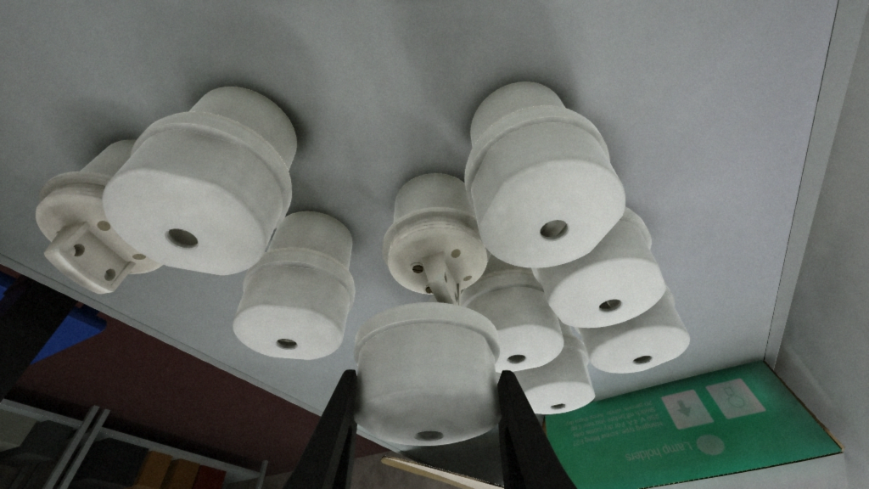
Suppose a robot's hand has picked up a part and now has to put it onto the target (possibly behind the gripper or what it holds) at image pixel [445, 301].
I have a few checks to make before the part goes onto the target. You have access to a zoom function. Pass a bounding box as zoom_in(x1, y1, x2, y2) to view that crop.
zoom_in(320, 229, 580, 489)
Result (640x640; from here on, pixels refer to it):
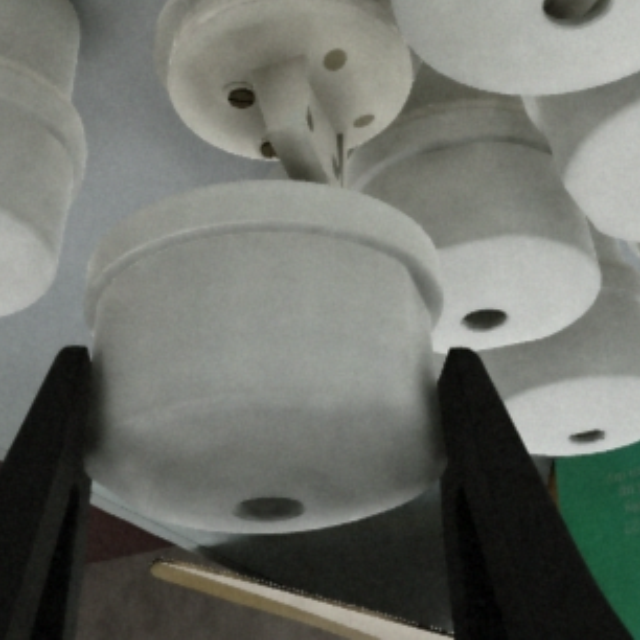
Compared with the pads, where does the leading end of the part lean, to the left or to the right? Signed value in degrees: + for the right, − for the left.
-1
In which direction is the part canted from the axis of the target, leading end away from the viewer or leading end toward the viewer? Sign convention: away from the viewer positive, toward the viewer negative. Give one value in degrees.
-1
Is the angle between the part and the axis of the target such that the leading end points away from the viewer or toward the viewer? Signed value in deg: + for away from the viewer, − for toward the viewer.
-1
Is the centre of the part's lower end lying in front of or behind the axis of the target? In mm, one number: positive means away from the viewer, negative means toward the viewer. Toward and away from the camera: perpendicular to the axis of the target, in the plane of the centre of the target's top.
-1.1
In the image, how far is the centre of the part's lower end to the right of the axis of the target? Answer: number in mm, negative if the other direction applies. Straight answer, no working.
-7.3
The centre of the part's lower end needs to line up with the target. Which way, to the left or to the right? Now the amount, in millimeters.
Right, 7.3 mm
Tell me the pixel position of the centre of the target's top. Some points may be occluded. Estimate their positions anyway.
[308, 178]
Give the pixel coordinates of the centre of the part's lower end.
[264, 279]
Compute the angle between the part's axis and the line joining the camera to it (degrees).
61°
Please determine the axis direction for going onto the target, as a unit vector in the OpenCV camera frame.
[-0.03, -0.71, 0.70]
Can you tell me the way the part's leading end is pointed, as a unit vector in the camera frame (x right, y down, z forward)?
[-0.03, -0.72, 0.69]
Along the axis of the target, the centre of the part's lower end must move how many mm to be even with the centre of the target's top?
18.3 mm
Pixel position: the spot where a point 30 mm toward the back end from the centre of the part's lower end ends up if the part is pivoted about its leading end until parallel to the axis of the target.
[267, 498]
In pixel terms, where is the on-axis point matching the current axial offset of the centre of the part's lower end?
[314, 281]
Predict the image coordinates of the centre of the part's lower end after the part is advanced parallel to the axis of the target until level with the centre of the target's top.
[262, 176]
